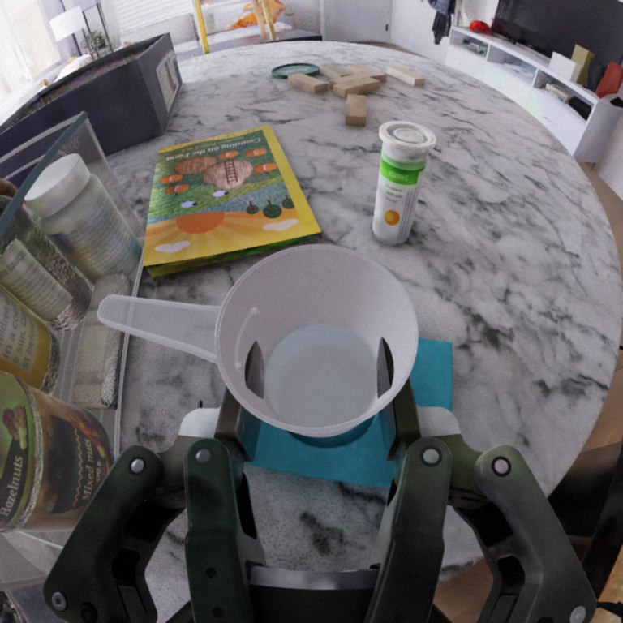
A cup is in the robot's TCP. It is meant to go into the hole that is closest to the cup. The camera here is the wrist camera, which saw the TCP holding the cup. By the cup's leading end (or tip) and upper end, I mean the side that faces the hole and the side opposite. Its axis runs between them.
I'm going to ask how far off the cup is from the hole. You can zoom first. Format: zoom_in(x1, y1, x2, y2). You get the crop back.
zoom_in(160, 240, 430, 510)
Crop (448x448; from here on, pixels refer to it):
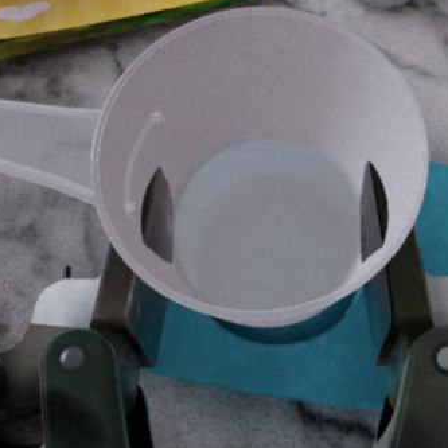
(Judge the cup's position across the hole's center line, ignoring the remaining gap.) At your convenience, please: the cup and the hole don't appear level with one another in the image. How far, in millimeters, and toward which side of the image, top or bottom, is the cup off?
Toward the bottom, 1.0 mm
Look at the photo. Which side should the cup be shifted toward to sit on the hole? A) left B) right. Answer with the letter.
B
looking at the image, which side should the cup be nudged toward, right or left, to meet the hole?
right
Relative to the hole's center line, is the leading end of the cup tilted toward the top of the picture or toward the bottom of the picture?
up
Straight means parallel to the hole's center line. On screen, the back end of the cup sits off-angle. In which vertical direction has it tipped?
Down
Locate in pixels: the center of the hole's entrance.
(278, 255)
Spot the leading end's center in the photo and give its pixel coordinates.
(267, 226)
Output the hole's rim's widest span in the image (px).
180 px
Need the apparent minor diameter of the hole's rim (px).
171 px
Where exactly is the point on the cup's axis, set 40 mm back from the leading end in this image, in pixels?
(259, 164)
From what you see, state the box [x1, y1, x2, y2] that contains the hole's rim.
[187, 173, 367, 344]
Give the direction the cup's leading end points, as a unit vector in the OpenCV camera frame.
[0.06, 0.42, 0.90]
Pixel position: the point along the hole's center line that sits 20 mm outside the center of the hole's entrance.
(278, 233)
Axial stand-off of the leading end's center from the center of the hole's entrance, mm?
Hard to tell from nearly end-on: probably 19 to 34 mm. A look from the side would help.
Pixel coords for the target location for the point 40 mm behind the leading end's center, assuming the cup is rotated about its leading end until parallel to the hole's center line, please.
(262, 143)
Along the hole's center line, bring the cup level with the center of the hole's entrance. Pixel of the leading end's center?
(268, 259)
